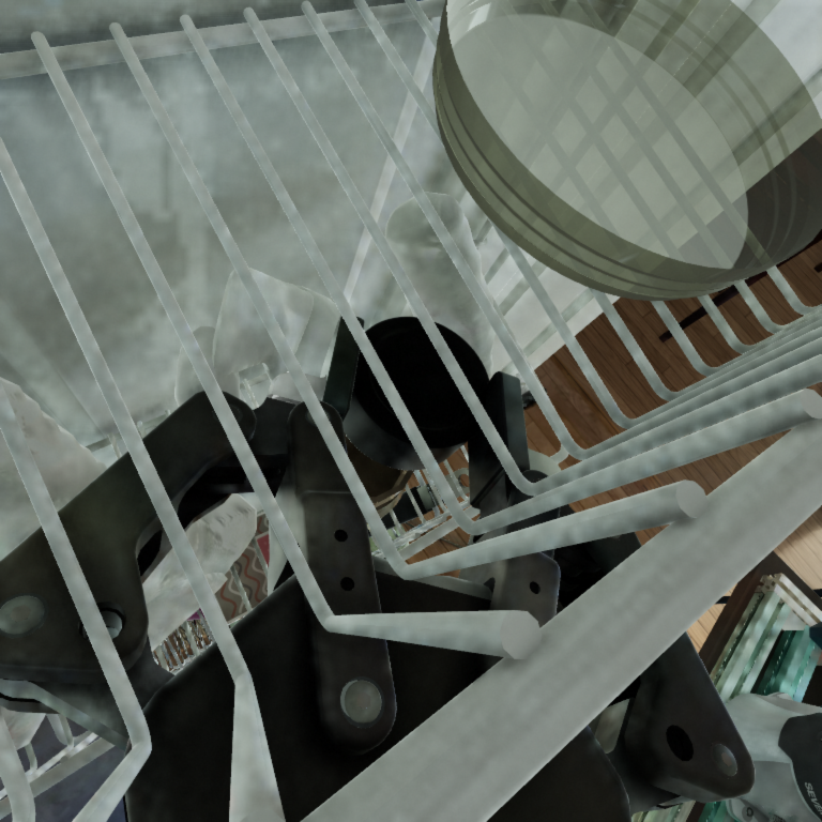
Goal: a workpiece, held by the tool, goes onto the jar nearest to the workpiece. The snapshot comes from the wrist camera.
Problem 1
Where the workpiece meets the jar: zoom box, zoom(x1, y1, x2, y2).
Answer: zoom(260, 320, 500, 560)
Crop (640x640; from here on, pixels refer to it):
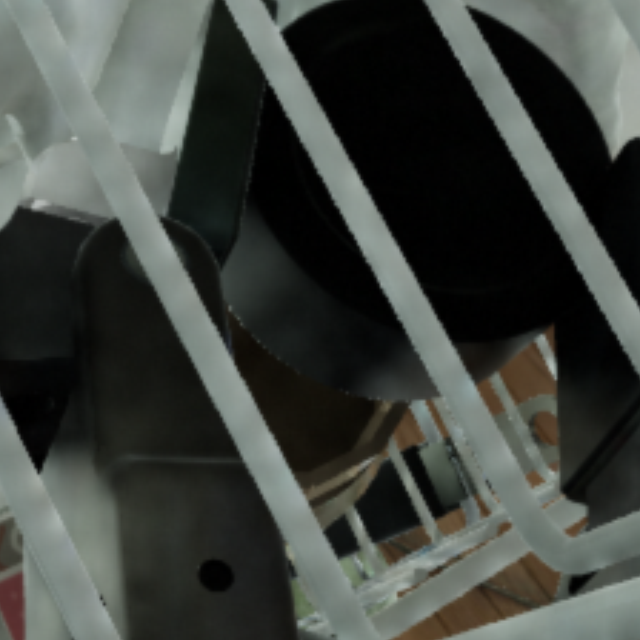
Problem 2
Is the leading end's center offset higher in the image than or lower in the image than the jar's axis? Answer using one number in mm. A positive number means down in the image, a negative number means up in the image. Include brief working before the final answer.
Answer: Leading end at (379, 229), jar at (276, 337)
Gap along the axis ≈ 18.5 mm
Pushed straight on, it lands at (342, 279)
Its miss has a component of 63.7 px up in the image
Scale that way ≈ 7.33 px/mm
Offset = 63.7 / 7.33 = 8.7 mm
=> -8.7
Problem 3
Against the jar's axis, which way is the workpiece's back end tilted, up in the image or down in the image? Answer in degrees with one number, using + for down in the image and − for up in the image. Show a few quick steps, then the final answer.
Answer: Leading end at (379, 229)
10 mm back along its center line: (408, 189)
If it were straight, that would be at (401, 197)
The difference has a component of 8.9 px up in the image
At about 8.06 px/mm, that's 8.9 / 8.06 = 1.1 mm
Its back end leans asin(1.1 / 10) = 6° that way, so its leading end points down in the image
=> -6
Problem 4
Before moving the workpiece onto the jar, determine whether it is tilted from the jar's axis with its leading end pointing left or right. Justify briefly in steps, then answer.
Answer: Leading end at (379, 229)
10 mm back along its center line: (408, 189)
If it were straight, that would be at (401, 197)
The difference has a component of 7.4 px right
At about 8.49 px/mm, that's 7.4 / 8.49 = 0.9 mm
Its back end leans asin(0.9 / 10) = 5° that way, so its leading end points left
=> left
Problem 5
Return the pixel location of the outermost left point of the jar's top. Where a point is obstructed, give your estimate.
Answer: (120, 324)
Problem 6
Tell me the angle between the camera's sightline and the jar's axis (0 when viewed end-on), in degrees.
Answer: 21 degrees
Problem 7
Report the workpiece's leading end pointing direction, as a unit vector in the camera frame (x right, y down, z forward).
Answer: [-0.35, 0.44, 0.82]
